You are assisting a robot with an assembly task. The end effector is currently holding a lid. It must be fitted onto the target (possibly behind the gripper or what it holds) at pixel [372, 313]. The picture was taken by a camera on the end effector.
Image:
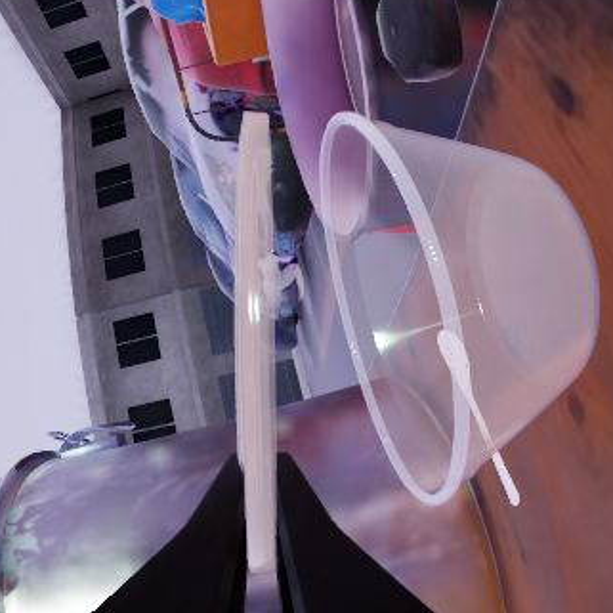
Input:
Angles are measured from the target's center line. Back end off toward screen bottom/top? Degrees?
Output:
Toward screen top, 13°

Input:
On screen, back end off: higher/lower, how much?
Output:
Higher, 13°

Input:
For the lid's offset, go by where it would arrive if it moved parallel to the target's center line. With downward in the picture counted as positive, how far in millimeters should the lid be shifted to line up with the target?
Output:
-1 mm

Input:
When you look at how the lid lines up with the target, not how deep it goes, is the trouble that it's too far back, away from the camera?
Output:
No

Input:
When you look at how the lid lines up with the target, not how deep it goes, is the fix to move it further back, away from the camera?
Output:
Yes
